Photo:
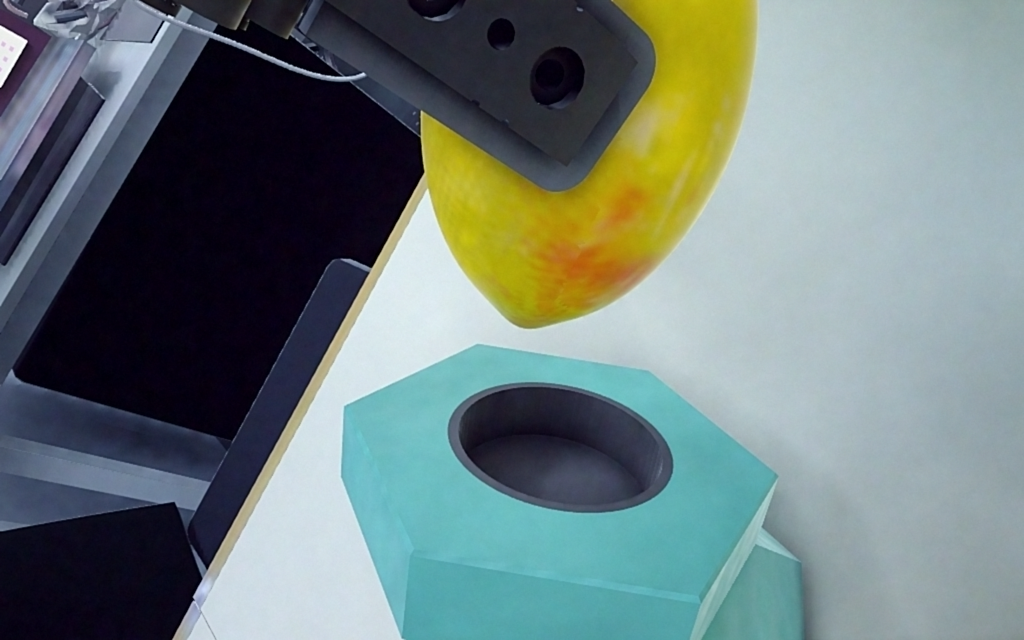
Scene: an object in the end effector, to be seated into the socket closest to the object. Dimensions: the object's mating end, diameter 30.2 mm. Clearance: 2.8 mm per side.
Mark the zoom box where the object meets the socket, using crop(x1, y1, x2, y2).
crop(270, 150, 710, 590)
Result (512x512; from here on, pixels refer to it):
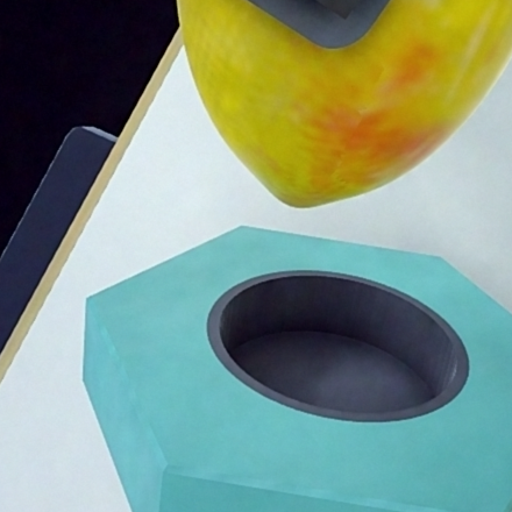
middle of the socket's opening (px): [337, 335]
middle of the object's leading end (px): [293, 205]
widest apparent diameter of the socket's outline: 241 px
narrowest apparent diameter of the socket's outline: 131 px
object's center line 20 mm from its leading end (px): [326, 83]
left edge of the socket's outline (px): [219, 313]
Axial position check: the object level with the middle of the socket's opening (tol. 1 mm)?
no
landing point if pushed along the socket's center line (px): [281, 286]
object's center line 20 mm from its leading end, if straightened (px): [312, 81]
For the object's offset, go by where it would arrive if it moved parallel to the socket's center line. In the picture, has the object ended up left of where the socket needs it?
Yes
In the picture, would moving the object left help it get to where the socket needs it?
No
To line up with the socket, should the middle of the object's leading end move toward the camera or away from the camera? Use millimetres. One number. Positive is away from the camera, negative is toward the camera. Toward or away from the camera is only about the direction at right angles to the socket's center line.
-11.4
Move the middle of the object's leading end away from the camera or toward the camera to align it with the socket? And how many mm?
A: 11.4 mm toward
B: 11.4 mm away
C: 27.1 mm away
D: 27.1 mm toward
A
